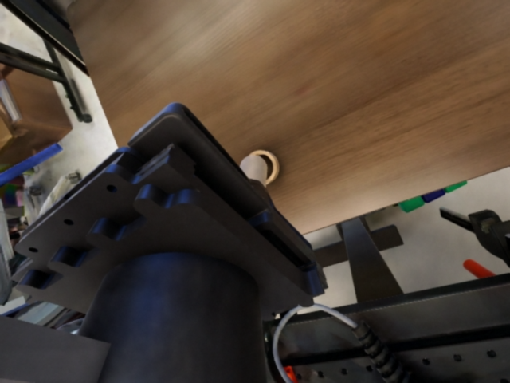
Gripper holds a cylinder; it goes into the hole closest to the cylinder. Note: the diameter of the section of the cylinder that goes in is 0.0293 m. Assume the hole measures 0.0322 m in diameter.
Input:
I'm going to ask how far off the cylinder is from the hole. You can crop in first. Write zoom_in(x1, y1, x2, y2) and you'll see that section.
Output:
zoom_in(190, 120, 290, 220)
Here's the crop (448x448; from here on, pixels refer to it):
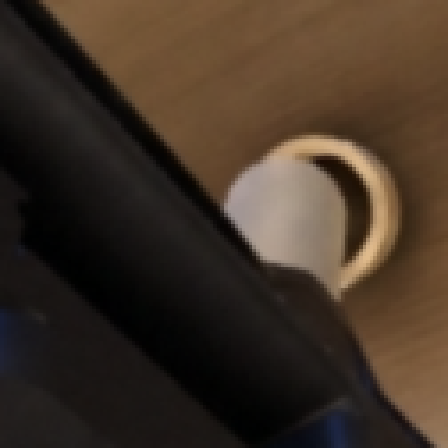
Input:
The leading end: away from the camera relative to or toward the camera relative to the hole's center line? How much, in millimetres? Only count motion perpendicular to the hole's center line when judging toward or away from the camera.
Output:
toward, 0.1 mm
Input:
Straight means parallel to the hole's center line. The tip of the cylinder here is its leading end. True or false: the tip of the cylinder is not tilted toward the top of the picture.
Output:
False
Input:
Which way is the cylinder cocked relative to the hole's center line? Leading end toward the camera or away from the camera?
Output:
away
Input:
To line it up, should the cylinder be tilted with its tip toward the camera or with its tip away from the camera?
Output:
Tilt it 15° with its tip toward the camera.
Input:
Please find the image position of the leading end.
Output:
(286, 214)
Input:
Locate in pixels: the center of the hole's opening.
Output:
(312, 214)
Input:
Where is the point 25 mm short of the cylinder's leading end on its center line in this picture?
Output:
(277, 256)
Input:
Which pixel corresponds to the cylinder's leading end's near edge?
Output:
(346, 209)
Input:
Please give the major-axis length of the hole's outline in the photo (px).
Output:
125 px
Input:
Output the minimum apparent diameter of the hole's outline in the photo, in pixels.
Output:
117 px
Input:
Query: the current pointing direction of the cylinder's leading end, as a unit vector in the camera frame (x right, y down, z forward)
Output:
[0.07, -0.47, 0.88]
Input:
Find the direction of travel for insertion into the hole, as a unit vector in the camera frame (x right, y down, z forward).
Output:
[0.32, -0.09, 0.94]
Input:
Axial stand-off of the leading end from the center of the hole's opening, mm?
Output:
Hard to tell from this far: roughly 0 to 26 mm. A closer look would help.
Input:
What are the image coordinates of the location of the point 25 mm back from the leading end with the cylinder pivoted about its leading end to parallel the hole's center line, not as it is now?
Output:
(249, 213)
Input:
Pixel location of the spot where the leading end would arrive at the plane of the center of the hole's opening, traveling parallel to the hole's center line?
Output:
(312, 214)
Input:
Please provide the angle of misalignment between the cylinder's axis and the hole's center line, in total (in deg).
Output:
26°
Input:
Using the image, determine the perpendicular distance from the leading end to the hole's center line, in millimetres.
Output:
0.1 mm
